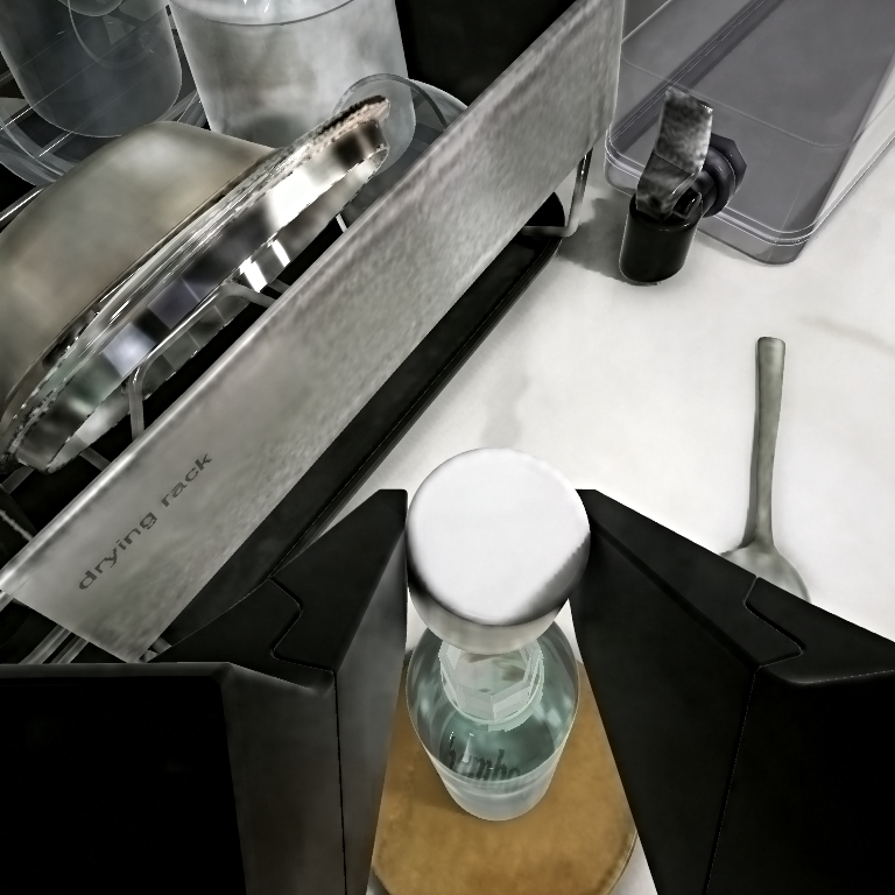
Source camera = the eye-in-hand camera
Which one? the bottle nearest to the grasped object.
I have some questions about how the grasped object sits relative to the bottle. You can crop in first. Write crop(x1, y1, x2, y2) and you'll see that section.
crop(360, 450, 650, 740)
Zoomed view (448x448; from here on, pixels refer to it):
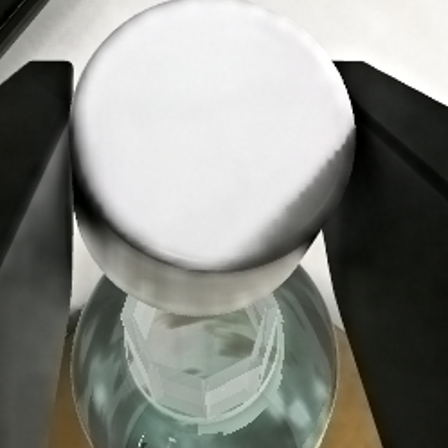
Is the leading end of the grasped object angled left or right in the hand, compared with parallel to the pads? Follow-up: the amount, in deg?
right, 1°
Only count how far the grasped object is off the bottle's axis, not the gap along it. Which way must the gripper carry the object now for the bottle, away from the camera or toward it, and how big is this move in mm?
Toward the camera, 3.7 mm.
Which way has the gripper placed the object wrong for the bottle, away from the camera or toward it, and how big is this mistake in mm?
Away from the camera, 3.7 mm.
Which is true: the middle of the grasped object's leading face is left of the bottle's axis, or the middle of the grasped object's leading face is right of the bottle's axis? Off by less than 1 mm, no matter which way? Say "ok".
ok
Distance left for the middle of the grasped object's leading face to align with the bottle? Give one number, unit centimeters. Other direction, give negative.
0.03
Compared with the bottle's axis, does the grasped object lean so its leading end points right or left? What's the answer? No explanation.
left
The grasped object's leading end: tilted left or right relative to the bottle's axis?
left
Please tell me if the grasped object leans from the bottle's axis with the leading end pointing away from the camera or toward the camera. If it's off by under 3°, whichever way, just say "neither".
away
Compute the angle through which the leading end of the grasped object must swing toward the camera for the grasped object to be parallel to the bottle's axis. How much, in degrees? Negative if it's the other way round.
6
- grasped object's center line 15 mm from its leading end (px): (207, 145)
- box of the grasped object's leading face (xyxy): [72, 75, 317, 317]
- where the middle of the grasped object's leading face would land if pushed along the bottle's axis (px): (200, 278)
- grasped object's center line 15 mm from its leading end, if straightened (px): (191, 128)
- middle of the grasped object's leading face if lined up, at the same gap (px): (194, 229)
